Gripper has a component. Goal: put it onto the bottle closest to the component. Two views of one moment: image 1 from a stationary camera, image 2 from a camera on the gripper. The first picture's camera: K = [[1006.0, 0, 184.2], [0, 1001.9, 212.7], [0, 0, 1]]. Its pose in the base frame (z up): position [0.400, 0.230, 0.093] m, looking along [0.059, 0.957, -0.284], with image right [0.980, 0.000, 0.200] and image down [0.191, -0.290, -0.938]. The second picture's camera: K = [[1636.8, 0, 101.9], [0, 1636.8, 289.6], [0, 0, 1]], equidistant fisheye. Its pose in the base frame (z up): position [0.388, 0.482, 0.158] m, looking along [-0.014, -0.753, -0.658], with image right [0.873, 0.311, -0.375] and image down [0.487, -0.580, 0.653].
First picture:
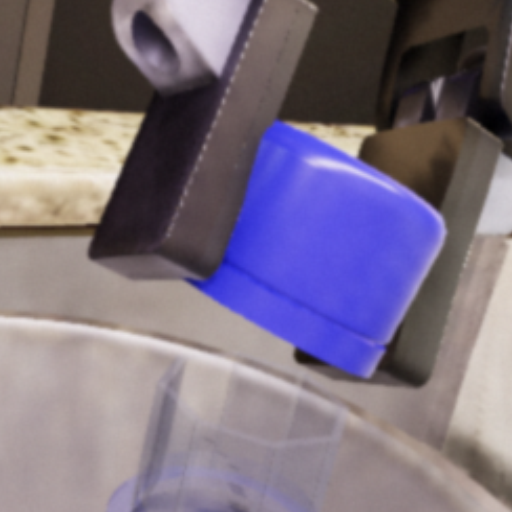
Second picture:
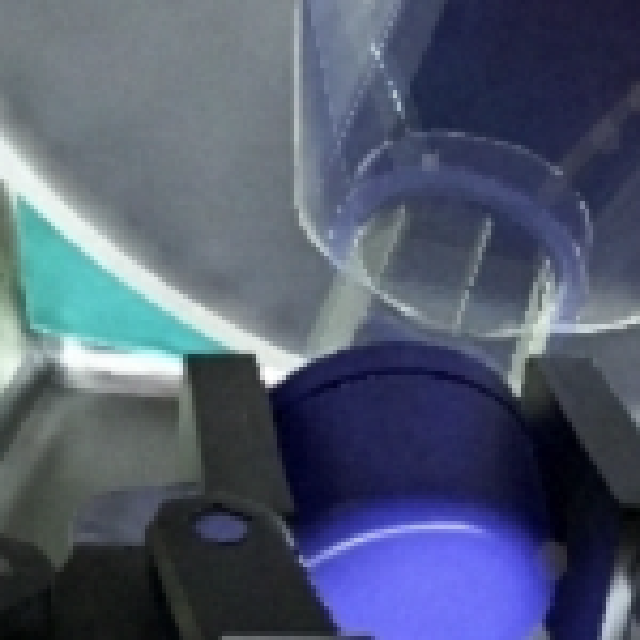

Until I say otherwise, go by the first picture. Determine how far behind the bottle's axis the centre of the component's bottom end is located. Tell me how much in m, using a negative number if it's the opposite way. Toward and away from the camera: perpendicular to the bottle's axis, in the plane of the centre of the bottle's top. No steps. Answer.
0.001
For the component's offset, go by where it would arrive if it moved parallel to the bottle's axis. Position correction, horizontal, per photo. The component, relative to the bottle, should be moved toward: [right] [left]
Right
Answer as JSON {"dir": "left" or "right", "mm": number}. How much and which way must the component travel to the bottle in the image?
{"dir": "right", "mm": 2}
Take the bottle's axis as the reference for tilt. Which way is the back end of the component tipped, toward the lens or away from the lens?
Away from the lens
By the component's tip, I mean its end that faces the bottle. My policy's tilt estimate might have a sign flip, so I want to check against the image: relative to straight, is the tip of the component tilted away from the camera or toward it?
The tip is tilted toward the camera.
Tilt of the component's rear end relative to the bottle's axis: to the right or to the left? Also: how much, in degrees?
15° right
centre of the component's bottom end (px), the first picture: (261, 314)
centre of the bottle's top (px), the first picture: (254, 395)
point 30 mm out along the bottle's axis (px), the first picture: (308, 180)
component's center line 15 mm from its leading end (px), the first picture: (318, 214)
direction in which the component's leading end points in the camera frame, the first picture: [-0.49, 0.87, 0.03]
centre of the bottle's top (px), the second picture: (411, 397)
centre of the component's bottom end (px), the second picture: (381, 454)
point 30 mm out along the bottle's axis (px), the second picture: (335, 606)
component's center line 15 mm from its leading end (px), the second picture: (398, 559)
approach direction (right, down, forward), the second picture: [0.37, -0.65, 0.66]
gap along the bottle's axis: 0.011 m
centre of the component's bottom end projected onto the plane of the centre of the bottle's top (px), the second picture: (407, 384)
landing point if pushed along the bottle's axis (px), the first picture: (243, 388)
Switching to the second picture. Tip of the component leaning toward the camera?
No
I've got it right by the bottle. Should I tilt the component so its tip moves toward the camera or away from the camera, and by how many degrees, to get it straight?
Tip toward the camera, 9°
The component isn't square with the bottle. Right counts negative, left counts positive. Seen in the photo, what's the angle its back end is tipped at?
-21°
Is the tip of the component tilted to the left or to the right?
The tip is tilted to the left.
